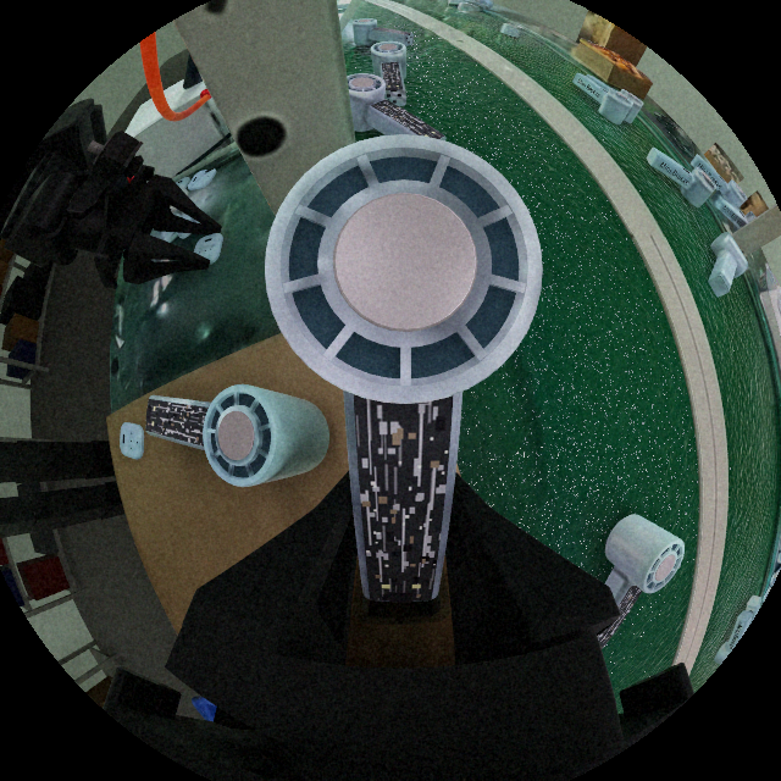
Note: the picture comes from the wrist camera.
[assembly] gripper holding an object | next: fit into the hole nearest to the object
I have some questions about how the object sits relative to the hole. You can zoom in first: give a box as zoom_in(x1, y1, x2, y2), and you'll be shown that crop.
zoom_in(150, 210, 580, 640)
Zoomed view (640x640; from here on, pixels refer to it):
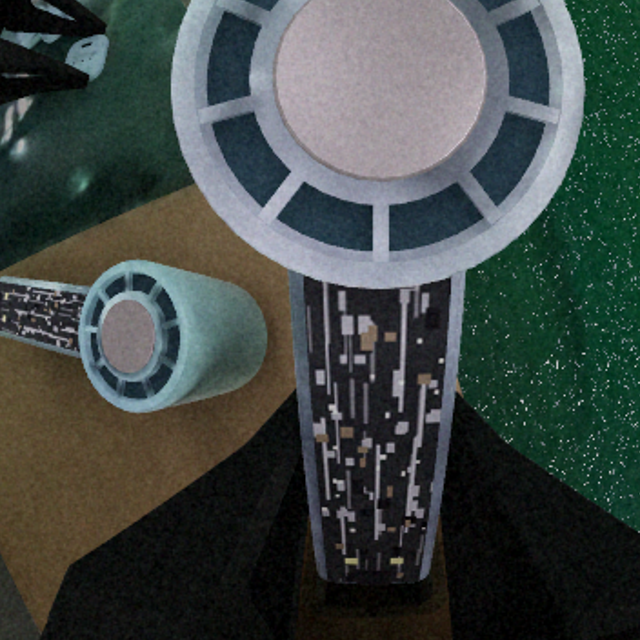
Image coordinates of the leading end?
[373, 542]
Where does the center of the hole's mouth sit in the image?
[373, 564]
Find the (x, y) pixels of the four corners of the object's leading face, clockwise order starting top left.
[324, 505], [421, 504], [431, 583], [315, 583]
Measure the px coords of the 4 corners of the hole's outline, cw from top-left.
[322, 526], [423, 524], [435, 604], [313, 606]
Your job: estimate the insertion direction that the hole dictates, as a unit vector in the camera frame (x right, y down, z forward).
[0.02, 0.97, 0.22]
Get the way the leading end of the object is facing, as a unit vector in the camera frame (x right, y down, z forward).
[0.01, 0.96, 0.29]
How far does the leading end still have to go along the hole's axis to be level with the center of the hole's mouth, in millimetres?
10.7 mm
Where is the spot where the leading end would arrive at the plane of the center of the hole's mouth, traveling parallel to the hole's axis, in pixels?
[373, 564]
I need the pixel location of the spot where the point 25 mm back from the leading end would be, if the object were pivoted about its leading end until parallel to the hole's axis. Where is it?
[373, 481]
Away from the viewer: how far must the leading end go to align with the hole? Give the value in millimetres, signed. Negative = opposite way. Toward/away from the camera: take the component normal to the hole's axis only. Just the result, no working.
0.0
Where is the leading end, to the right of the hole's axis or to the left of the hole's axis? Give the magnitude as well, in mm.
0.2 mm left
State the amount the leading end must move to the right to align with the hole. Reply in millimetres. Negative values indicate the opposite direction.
0.2
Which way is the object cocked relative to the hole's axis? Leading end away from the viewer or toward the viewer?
away
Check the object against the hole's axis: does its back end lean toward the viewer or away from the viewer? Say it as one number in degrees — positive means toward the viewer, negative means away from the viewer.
4
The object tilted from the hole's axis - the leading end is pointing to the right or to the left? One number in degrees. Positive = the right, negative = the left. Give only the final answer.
0
